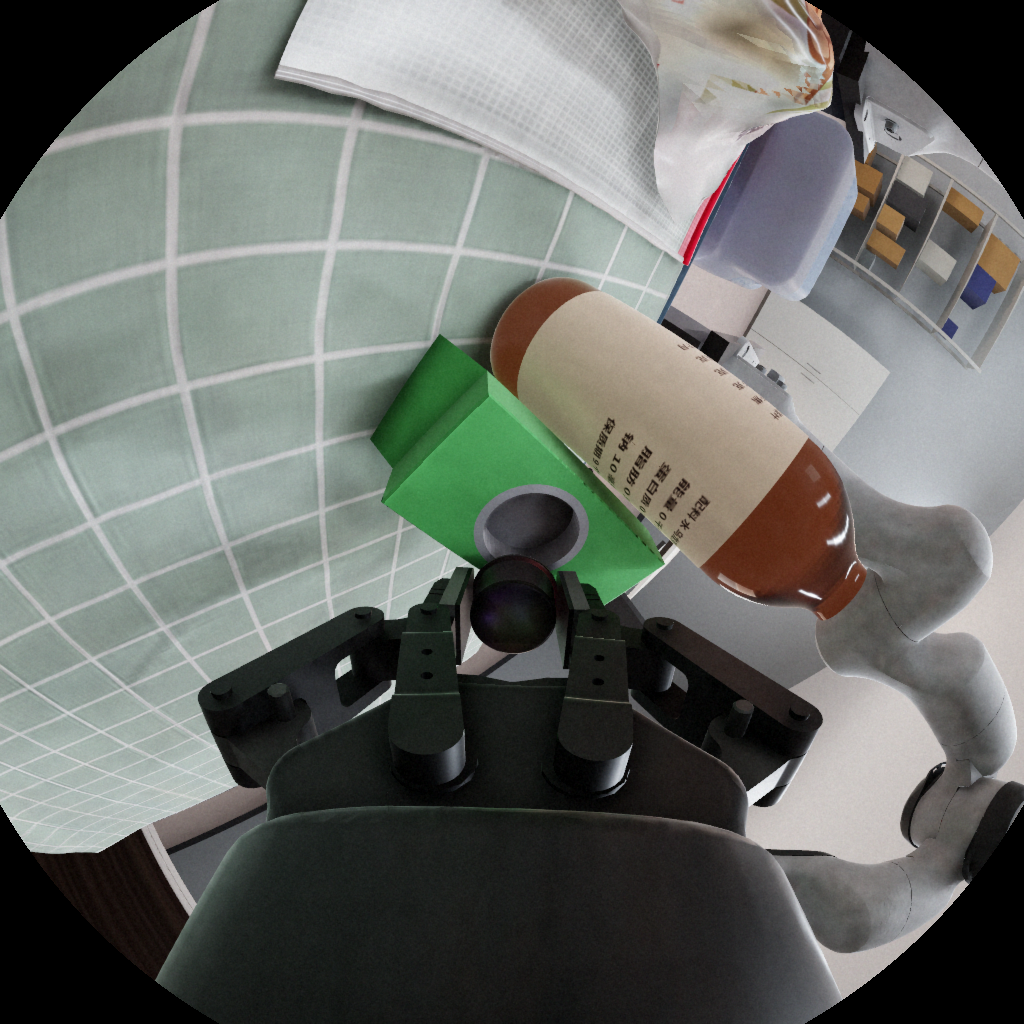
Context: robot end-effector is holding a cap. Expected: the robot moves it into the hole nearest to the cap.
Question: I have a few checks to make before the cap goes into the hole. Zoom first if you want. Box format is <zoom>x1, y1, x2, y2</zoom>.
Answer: <zoom>410, 430, 630, 650</zoom>
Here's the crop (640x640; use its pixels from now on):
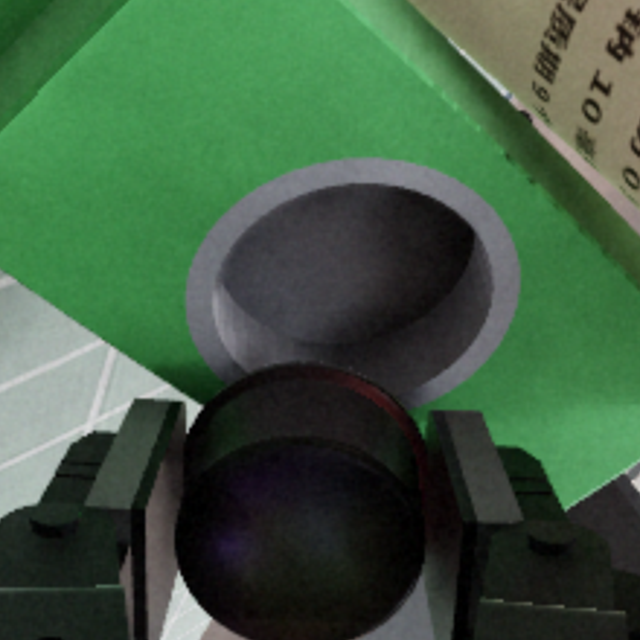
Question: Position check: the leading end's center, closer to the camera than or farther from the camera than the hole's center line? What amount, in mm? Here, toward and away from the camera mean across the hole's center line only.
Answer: Farther, 23 mm
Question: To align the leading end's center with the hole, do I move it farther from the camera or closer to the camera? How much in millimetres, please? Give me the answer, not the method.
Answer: Closer, 23 mm
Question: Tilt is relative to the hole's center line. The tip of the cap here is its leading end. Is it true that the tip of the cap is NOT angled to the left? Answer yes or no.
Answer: yes
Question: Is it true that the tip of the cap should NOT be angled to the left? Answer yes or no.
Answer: no
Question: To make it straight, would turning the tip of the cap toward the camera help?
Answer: Yes
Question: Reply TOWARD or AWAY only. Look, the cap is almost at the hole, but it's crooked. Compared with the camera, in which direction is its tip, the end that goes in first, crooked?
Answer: AWAY
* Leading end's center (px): (305, 474)
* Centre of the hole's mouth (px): (354, 301)
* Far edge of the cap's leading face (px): (316, 577)
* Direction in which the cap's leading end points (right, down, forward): [0.04, -0.29, 0.96]
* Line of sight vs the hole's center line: 39°
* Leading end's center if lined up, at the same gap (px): (360, 335)
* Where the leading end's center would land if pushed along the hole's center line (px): (301, 439)
